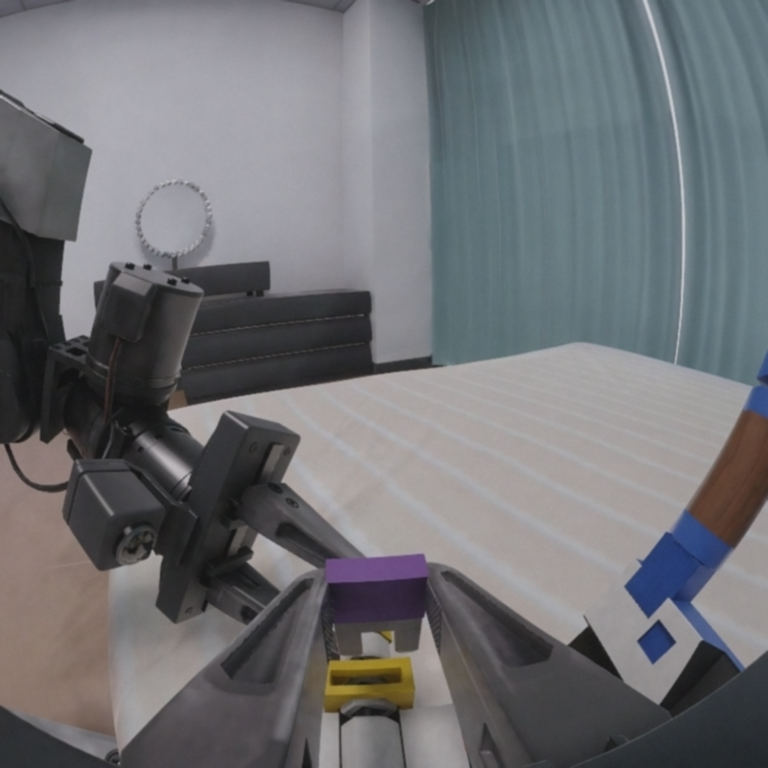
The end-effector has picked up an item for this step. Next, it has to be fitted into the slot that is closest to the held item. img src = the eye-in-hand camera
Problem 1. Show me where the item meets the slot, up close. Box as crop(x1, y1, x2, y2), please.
crop(240, 500, 480, 740)
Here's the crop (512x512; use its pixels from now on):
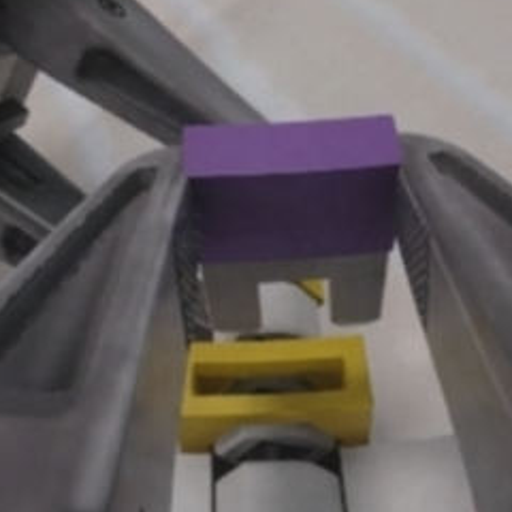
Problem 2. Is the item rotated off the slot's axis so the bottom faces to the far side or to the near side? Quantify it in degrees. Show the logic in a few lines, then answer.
If it were straight, the item would be seen about 32° from end-on
It's seen about 29° from end-on
Its tail end leans 32 - 29 = 3° to the near side, so its bottom points to the far side
Final answer: far side, 3 deg
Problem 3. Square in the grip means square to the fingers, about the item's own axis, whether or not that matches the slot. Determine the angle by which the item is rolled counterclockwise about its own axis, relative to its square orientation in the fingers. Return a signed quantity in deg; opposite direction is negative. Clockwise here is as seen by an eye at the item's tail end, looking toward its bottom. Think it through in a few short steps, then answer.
Across its bottom, its midline runs from (218, 328) to (372, 318)
Square in the fingers, that would run from (218, 327) to (373, 320)
So it's rolled about 1° counterclockwise
Final answer: 1
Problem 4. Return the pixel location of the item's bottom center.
(295, 325)
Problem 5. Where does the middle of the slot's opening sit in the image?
(269, 377)
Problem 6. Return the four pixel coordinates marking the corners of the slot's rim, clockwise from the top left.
(192, 363), (344, 357), (348, 388), (192, 395)
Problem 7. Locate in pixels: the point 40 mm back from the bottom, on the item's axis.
(291, 159)
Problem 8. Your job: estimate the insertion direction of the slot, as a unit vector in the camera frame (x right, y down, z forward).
[0.01, 0.96, 0.29]
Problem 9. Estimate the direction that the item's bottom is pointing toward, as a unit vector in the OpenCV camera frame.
[0.00, 0.94, 0.35]
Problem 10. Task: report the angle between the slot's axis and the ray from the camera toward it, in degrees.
29 deg
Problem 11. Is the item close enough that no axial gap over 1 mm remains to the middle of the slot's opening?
no
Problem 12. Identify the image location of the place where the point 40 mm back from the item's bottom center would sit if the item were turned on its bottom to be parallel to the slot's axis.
(290, 144)
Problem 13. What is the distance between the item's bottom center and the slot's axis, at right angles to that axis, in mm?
4.6 mm
